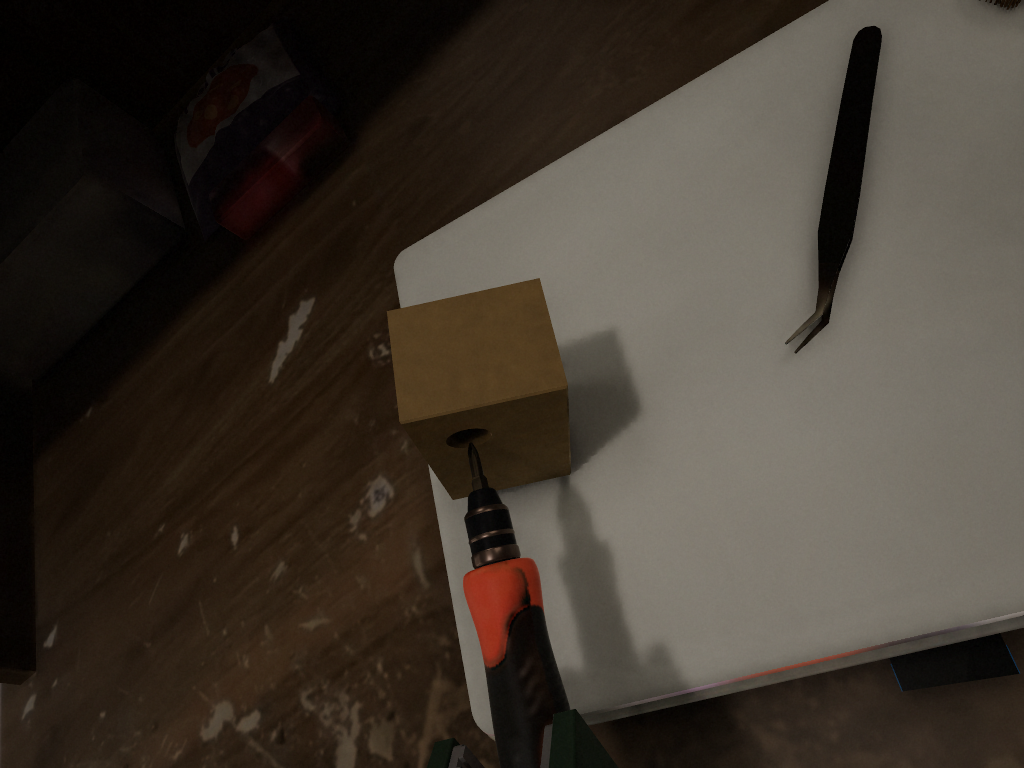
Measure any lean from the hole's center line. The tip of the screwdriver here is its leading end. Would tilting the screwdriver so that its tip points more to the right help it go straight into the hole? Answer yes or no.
yes
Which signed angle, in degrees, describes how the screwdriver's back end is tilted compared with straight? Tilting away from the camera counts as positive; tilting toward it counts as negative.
+5°
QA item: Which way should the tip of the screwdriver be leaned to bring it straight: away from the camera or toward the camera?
The tip should be leaned 5° away from the camera.
